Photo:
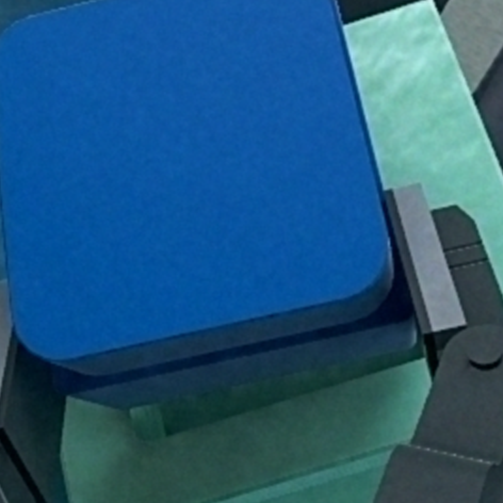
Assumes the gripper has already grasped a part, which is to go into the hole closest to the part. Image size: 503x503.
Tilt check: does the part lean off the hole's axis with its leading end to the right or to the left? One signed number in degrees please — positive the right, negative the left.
0.9

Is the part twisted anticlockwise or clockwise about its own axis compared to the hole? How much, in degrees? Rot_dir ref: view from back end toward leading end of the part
4.9 degrees clockwise

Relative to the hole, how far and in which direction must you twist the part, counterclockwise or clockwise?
Twist it 4.9° counterclockwise.

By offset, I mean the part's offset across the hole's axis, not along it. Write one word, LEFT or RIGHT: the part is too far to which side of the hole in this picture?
LEFT

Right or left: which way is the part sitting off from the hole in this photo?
left

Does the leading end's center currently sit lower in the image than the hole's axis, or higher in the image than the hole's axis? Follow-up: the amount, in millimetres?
3 mm higher

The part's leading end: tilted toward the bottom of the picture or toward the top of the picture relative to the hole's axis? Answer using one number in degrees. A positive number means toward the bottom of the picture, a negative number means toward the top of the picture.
-1.1
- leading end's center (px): (235, 230)
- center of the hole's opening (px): (246, 250)
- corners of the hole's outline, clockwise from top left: (75, 160), (343, 75), (440, 353), (137, 445)
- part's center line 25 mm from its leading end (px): (214, 200)
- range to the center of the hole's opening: 23.5 cm
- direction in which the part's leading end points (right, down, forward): [0.17, 0.36, 0.92]
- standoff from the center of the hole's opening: 7 mm
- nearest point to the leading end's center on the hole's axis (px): (241, 243)
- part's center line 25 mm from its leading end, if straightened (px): (216, 198)
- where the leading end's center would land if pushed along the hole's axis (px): (240, 237)
